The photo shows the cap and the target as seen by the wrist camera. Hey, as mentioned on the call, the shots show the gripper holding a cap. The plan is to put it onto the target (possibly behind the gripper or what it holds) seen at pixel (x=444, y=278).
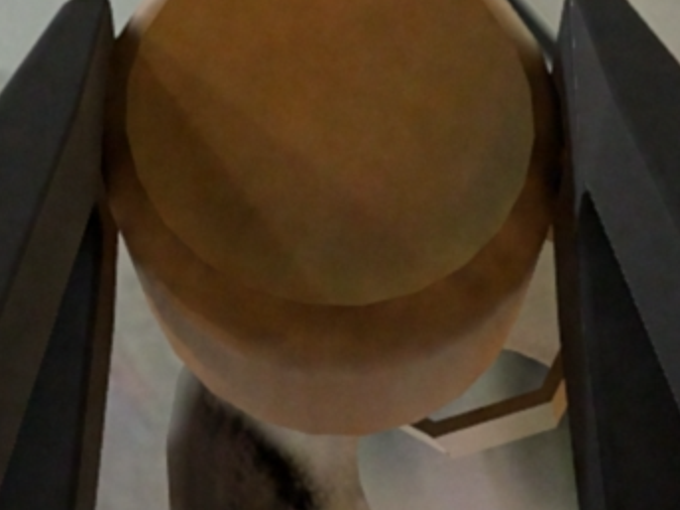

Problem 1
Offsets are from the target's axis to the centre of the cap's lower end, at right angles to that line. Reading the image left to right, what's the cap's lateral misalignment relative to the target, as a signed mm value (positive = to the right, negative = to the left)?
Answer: -9 mm

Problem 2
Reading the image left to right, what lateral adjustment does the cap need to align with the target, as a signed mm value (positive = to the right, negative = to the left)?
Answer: +9 mm

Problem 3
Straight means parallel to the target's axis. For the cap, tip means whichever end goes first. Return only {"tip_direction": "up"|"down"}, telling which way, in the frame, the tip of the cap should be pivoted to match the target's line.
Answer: {"tip_direction": "up"}

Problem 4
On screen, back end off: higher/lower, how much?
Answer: Higher, 7°

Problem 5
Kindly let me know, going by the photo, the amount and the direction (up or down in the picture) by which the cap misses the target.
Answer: Up, 2 mm

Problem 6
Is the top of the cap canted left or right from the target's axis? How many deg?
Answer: right, 11 degrees

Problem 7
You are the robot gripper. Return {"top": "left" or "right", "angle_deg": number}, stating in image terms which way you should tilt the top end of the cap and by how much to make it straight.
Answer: {"top": "left", "angle_deg": 11}

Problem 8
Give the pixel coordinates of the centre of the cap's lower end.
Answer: (331, 240)

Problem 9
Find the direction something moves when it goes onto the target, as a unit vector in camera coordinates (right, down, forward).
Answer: [0.19, 0.32, 0.93]

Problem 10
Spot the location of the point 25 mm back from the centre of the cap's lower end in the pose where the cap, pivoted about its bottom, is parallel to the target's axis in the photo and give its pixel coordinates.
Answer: (280, 170)

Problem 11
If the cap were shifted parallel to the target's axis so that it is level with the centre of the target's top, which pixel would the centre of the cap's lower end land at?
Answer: (350, 265)

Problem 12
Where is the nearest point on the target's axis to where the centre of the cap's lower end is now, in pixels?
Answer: (433, 254)
